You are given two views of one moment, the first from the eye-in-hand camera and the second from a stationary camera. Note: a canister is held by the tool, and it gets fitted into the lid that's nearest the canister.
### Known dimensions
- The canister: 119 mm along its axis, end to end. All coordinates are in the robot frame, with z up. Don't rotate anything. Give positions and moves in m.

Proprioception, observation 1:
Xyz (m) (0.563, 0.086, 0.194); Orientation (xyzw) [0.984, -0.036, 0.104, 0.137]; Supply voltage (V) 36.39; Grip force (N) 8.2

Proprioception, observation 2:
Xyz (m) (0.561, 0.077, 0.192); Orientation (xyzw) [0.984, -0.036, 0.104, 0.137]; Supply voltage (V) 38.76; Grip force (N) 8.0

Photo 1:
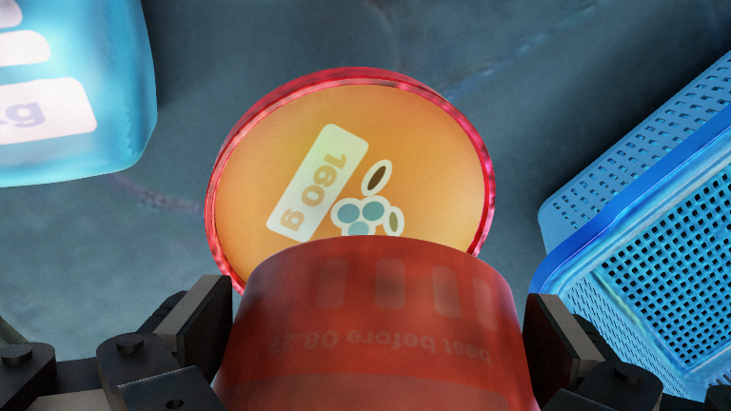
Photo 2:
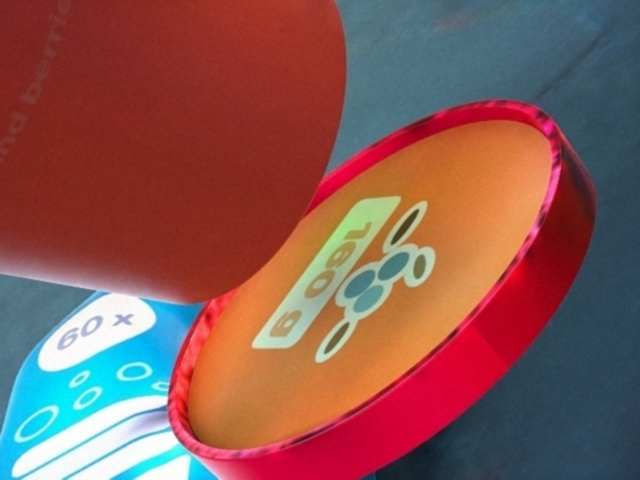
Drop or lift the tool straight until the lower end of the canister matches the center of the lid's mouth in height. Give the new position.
(0.561, 0.077, 0.144)
